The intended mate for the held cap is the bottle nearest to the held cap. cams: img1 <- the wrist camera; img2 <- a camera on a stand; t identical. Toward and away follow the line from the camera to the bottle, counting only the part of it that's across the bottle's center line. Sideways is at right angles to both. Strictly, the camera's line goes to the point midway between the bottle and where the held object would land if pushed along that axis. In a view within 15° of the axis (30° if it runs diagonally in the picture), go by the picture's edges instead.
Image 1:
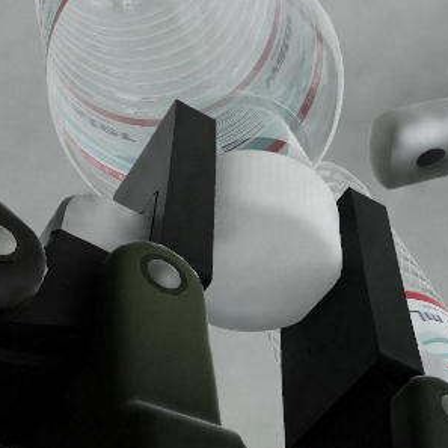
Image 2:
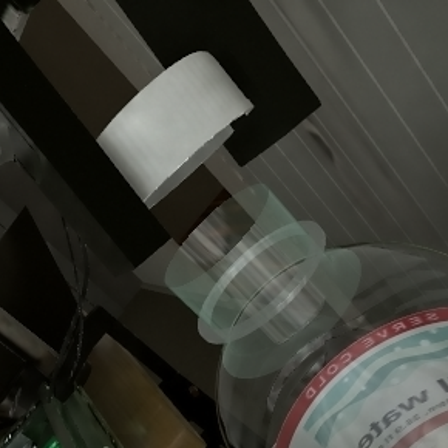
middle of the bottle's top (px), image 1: (235, 168)
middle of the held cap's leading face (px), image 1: (249, 222)
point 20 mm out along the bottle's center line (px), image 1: (264, 228)
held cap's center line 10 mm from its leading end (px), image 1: (249, 266)
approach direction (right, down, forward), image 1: [-0.19, -0.47, 0.86]
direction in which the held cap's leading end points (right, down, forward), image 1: [0.05, -0.58, 0.81]
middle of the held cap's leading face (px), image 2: (187, 168)
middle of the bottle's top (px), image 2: (254, 278)
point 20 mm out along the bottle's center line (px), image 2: (178, 198)
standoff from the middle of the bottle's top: 22 mm
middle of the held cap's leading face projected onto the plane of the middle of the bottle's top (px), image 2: (272, 260)
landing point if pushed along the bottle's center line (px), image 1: (219, 154)
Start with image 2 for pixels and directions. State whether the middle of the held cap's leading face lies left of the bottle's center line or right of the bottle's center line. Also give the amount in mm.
4 mm right
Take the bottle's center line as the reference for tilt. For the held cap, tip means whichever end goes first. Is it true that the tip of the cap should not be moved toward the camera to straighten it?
Yes
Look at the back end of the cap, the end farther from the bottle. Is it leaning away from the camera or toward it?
Away
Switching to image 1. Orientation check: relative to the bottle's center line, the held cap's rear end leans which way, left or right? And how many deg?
15° left
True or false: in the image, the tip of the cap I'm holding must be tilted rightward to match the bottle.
False
